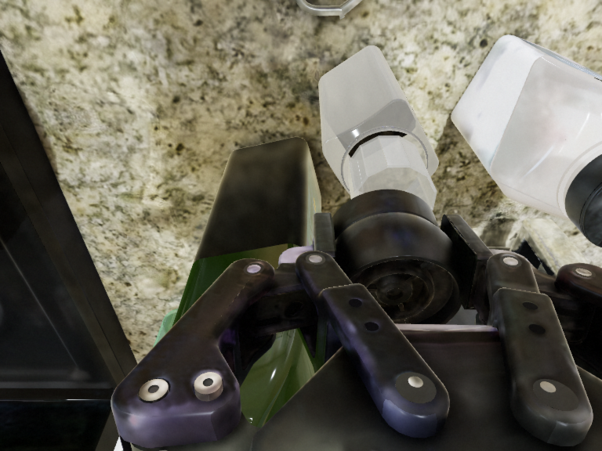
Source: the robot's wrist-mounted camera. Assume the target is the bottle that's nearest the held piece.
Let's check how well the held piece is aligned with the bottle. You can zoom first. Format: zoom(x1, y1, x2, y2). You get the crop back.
zoom(280, 100, 490, 310)
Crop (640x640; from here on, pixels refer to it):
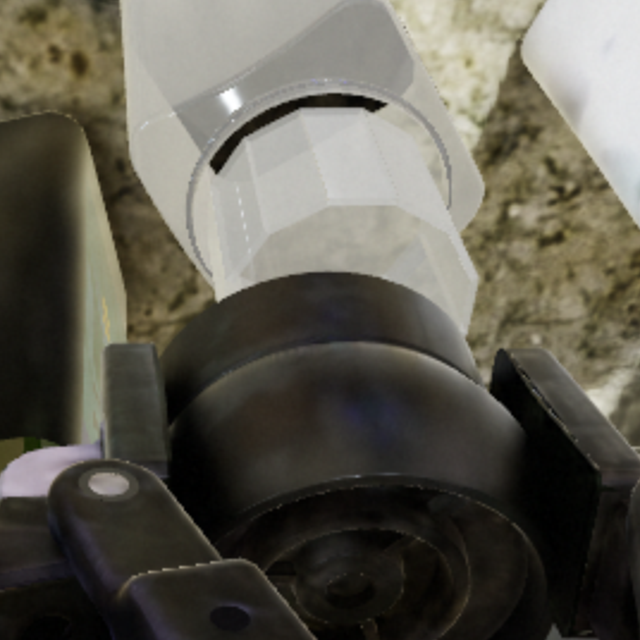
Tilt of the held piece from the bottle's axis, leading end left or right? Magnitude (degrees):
0°
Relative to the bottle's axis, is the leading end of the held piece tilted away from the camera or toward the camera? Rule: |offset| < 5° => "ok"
ok
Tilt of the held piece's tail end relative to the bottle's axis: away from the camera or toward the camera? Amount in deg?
2° away
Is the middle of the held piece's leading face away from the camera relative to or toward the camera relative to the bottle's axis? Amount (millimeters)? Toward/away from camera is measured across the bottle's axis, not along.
5.3 mm toward
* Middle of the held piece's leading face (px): (307, 407)
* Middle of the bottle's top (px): (348, 307)
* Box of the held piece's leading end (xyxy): [142, 269, 475, 523]
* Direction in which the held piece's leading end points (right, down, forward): [0.00, -0.63, 0.78]
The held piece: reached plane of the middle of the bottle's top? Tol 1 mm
No
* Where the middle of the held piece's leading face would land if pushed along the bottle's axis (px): (282, 297)
